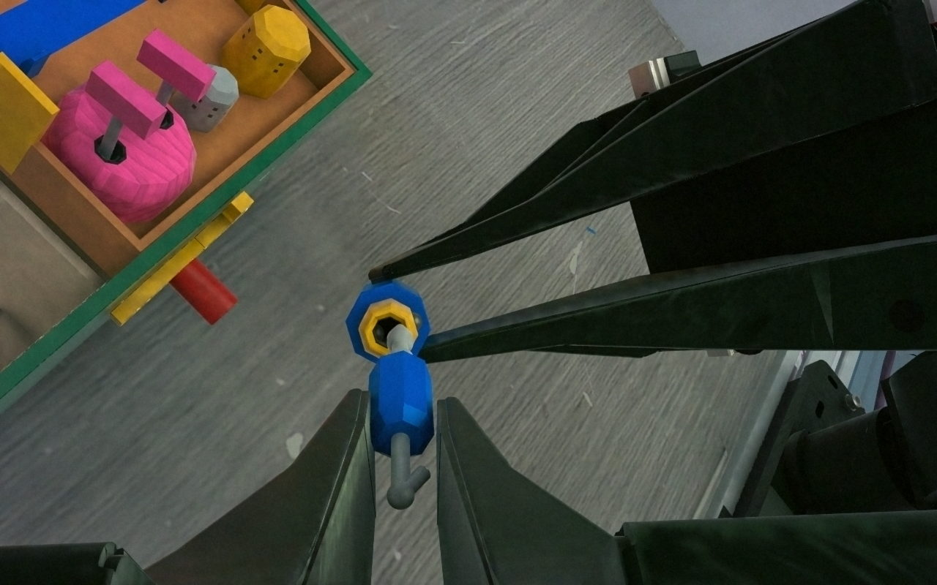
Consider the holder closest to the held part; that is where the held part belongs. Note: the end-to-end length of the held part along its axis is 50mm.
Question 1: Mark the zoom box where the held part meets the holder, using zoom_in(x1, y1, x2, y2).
zoom_in(300, 250, 490, 440)
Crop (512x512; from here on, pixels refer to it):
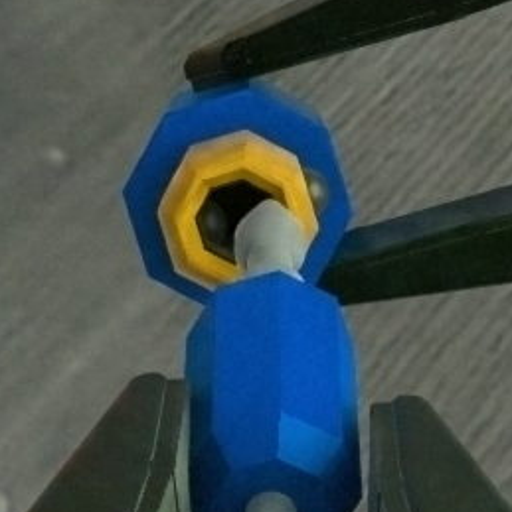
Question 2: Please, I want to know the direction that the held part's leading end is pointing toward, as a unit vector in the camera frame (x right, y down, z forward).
[-0.06, -0.42, 0.91]
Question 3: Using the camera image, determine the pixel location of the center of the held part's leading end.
(269, 210)
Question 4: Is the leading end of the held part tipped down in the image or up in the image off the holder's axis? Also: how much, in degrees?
up, 20 degrees
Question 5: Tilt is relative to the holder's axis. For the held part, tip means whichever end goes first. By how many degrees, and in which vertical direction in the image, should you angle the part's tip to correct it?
20° down
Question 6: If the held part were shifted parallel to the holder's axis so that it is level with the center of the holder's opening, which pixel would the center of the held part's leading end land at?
(272, 173)
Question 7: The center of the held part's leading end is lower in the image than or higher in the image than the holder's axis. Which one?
higher
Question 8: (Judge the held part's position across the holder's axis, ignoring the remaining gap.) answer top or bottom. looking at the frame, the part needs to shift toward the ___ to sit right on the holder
bottom
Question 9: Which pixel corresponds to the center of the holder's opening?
(238, 222)
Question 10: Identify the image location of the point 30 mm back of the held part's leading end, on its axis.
(270, 460)
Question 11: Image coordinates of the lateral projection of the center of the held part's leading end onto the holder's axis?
(231, 266)
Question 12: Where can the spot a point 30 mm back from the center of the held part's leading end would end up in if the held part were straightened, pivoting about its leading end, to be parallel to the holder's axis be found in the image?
(266, 274)
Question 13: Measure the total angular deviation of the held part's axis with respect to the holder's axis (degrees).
20 degrees
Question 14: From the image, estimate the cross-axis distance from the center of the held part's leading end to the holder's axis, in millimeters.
4.3 mm
